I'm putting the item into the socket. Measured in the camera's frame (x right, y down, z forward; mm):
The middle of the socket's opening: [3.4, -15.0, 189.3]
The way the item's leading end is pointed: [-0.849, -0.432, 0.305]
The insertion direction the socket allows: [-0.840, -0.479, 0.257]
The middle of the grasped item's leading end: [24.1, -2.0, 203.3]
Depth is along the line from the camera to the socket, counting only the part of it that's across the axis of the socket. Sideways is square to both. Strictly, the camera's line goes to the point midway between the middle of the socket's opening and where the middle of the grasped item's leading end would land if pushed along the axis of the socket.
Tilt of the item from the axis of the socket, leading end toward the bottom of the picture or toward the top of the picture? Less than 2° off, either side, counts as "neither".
down

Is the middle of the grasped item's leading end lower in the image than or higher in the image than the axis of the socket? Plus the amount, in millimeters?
lower, 2.5 mm

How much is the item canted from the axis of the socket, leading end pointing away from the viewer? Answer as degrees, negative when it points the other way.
3

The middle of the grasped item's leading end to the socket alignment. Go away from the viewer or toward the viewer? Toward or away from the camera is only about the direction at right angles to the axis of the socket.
toward
